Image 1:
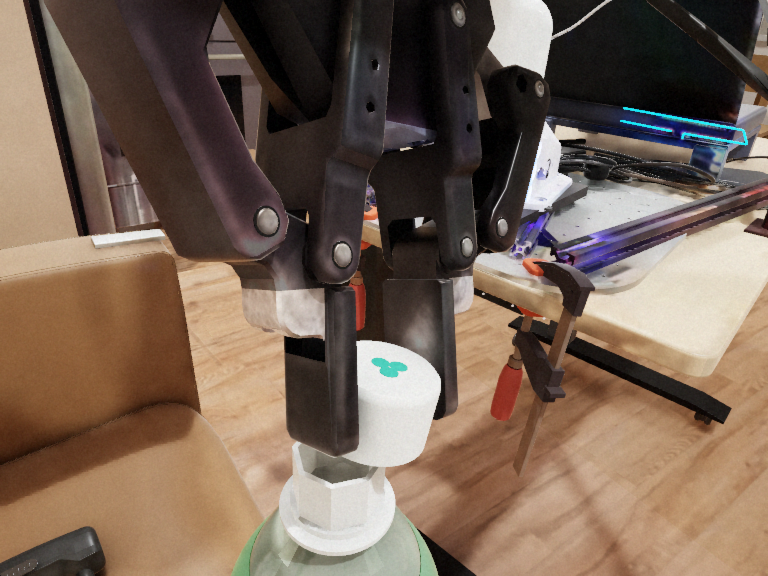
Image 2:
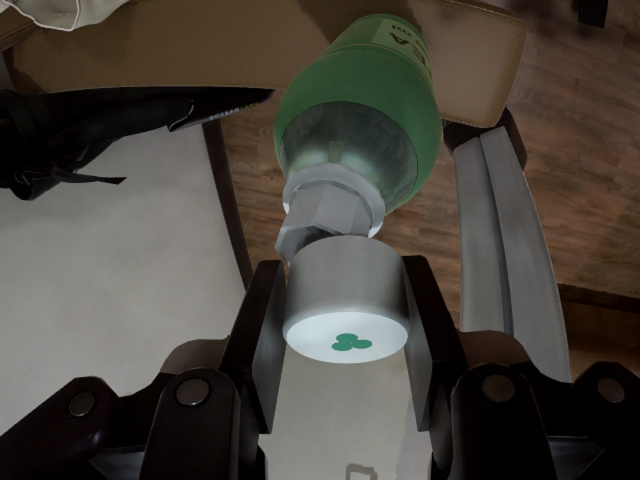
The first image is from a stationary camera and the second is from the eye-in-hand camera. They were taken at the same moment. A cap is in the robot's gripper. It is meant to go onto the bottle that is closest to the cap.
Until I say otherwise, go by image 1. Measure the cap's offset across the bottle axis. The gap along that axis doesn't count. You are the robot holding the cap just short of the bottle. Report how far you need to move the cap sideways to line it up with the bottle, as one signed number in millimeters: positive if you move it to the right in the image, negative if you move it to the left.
-8 mm
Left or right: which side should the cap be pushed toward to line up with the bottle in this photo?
left
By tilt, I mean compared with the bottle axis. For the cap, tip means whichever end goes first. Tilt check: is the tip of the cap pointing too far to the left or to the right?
left
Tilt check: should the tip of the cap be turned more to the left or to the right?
right
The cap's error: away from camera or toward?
Away from the camera.
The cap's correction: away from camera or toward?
Toward the camera.
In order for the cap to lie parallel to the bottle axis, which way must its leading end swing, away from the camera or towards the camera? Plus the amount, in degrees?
Away, 8°
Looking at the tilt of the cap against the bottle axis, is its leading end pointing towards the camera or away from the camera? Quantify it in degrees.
Towards, 8°
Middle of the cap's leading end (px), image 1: (370, 428)
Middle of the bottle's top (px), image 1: (339, 450)
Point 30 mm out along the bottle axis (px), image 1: (340, 356)
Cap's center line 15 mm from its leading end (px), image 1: (382, 379)
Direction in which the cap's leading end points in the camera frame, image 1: [-0.21, 0.92, 0.34]
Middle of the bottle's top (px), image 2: (317, 254)
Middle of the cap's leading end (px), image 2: (347, 275)
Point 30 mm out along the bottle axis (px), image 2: (281, 356)
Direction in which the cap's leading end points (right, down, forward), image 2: [0.04, -0.73, 0.68]
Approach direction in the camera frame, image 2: [0.26, -0.72, 0.64]
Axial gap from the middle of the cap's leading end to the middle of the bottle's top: 4 mm
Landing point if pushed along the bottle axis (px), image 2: (349, 263)
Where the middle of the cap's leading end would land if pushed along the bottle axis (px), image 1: (369, 439)
